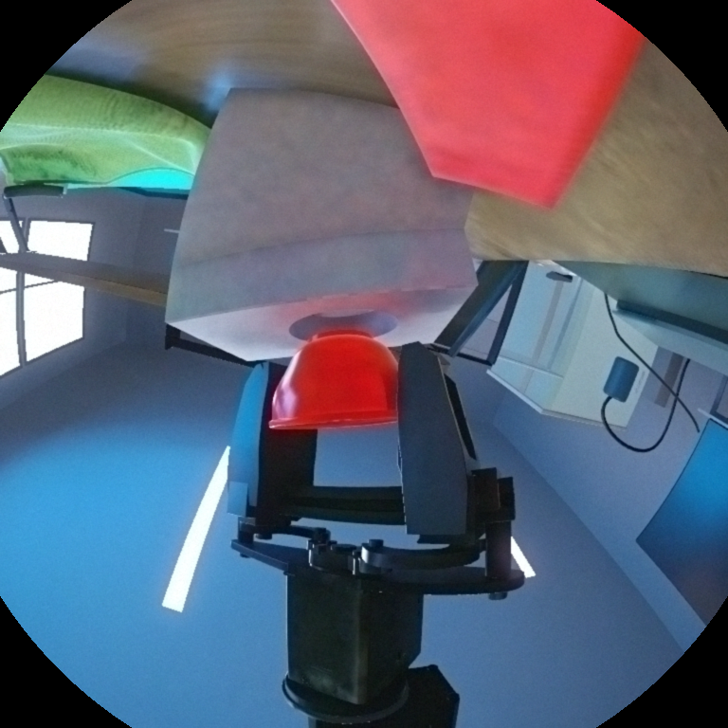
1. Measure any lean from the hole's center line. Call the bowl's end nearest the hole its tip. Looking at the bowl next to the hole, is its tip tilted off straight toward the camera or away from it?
Its tip is tilted off away from the camera.
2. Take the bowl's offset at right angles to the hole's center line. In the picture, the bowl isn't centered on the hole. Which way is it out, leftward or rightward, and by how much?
Leftward, 1.5 mm
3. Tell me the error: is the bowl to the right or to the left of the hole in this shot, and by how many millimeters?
To the left, 1.5 millimeters
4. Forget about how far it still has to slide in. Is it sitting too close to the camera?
Yes
